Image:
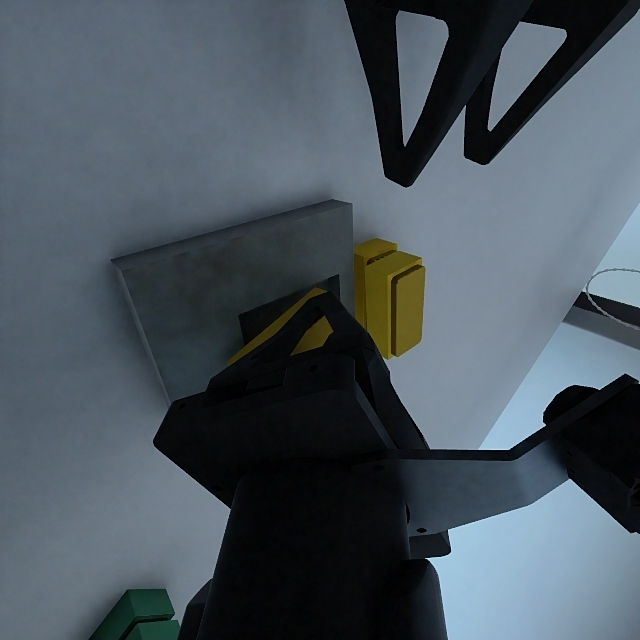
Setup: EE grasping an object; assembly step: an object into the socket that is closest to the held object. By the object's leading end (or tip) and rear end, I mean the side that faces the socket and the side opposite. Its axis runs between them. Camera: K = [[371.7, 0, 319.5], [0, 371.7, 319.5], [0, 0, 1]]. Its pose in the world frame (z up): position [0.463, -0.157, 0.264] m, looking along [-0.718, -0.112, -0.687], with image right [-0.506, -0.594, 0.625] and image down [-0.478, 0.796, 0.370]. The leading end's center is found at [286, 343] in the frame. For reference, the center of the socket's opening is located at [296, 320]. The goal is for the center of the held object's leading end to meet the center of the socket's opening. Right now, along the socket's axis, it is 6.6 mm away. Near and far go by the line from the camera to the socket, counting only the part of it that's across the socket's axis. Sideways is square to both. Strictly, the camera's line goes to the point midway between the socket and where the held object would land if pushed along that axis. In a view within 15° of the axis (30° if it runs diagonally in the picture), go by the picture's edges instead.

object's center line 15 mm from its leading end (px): [299, 351]
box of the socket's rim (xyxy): [238, 273, 341, 371]
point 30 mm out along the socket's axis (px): [329, 341]
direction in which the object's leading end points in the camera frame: [-0.53, -0.26, 0.81]
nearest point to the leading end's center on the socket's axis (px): [303, 324]
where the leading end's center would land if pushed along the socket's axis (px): [280, 338]
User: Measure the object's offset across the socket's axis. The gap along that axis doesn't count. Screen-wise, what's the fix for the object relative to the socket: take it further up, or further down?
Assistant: Take it further up on the screen.
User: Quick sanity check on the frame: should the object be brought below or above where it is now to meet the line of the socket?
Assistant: Above
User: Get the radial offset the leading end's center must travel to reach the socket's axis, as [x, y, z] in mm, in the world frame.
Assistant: [-1.5, -13.8, 0.0]
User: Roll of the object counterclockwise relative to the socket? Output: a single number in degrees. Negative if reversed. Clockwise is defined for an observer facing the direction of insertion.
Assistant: 20
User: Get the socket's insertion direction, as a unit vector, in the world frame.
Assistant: [0.00, 0.00, -1.00]
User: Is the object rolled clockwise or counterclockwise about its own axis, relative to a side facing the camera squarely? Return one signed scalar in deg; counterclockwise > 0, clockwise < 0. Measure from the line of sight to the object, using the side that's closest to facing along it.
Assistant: -17
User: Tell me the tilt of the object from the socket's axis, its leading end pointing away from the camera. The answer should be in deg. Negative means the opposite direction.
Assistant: 11
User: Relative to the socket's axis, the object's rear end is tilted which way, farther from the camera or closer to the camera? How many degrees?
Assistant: closer, 11°
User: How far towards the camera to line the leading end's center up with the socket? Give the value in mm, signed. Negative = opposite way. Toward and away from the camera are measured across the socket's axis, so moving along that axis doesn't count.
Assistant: -2.3
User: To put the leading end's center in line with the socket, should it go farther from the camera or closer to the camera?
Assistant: farther
